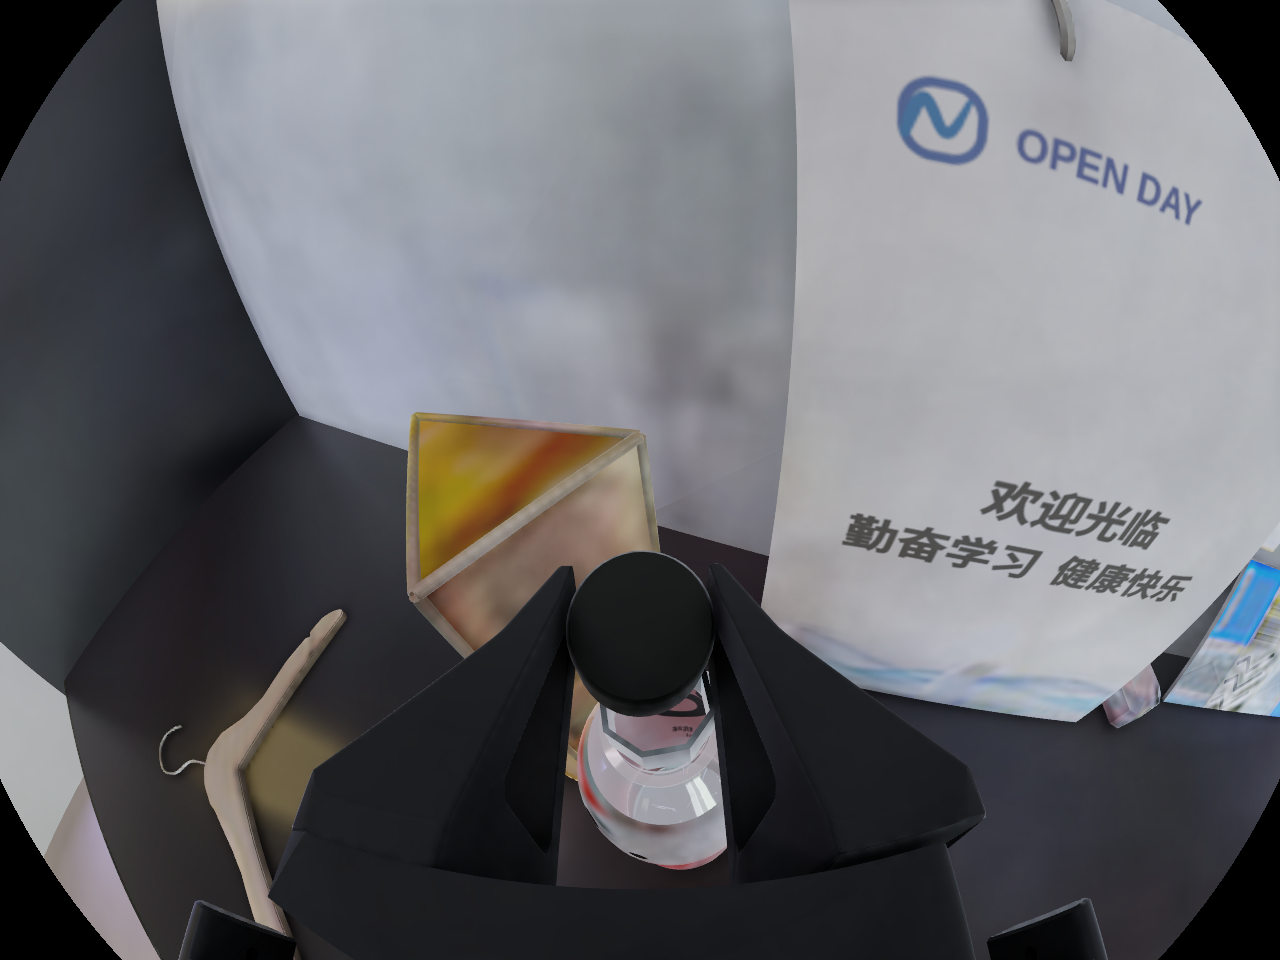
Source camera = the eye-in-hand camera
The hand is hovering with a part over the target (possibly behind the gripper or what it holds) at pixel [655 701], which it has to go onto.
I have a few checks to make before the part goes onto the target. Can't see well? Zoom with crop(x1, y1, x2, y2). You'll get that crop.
crop(490, 490, 760, 760)
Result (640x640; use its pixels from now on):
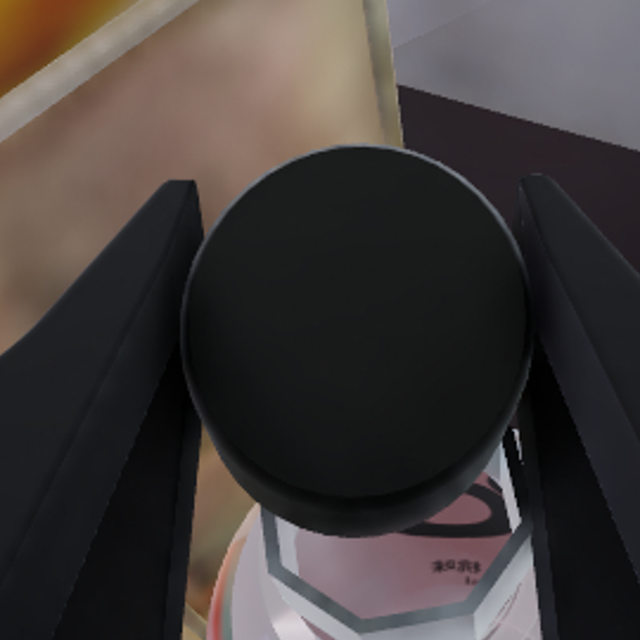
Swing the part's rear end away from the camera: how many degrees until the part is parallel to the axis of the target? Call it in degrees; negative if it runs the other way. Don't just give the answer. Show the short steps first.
If it were straight, the part would be seen about 28° from end-on
It's seen about 14° from end-on
Its rear end leans 28 - 14 = 14° toward the camera, so its leading end points away from the camera
So: 14
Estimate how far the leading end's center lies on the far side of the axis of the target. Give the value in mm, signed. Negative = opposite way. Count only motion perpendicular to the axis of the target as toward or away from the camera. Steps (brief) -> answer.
Leading end at (358, 366), target at (392, 501)
Gap along the axis ≈ 7.9 mm
Pushed straight on, it lands at (366, 401)
Its miss has a component of 104.1 px away from the camera
Scale that way ≈ 9.19 px/mm
Offset = 104.1 / 9.19 = 11.3 mm
So: 11.3
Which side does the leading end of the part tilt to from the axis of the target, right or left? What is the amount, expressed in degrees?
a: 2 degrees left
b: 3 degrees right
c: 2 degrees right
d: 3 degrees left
d
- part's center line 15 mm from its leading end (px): (358, 322)
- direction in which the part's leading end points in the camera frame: [0.00, 0.55, 0.84]
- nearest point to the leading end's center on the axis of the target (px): (385, 472)
